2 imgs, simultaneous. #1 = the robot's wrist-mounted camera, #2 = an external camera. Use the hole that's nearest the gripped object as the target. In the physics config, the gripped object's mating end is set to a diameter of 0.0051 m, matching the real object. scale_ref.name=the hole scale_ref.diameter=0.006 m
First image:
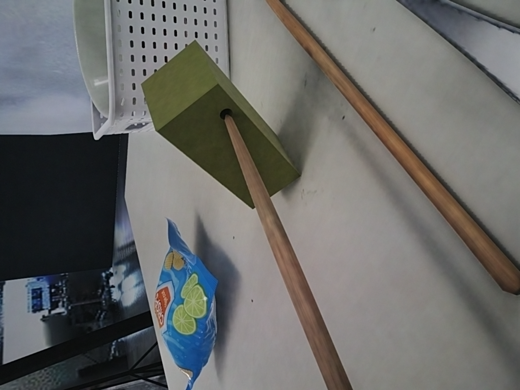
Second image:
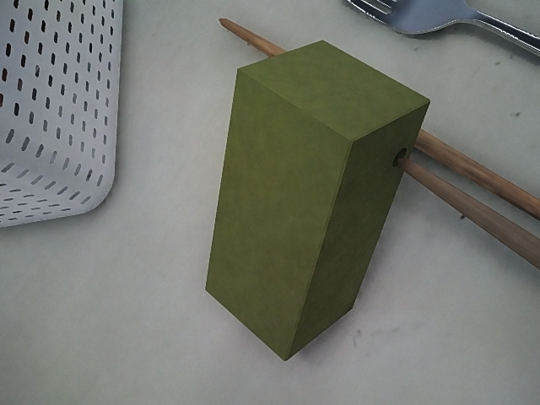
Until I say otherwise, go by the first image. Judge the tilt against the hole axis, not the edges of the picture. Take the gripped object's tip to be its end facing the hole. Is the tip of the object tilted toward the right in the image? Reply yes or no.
yes

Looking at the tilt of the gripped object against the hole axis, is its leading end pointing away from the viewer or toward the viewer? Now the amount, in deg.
toward, 1°

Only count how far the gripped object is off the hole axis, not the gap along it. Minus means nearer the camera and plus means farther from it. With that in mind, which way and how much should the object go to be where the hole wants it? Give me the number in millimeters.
-0.7 mm

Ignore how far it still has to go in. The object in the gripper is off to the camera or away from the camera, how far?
Away from the camera, 0.7 mm.
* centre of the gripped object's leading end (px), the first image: x=226, y=115
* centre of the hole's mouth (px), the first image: x=226, y=114
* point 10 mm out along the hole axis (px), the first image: x=232, y=127
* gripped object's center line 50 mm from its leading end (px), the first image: x=260, y=195
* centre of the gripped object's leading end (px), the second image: x=398, y=159
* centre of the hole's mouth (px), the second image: x=399, y=157
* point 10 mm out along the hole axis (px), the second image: x=429, y=176
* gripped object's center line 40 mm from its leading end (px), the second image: x=526, y=245
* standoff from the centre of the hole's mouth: 0.2 mm
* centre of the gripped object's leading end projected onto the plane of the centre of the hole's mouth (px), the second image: x=398, y=159
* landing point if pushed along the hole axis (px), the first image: x=226, y=115
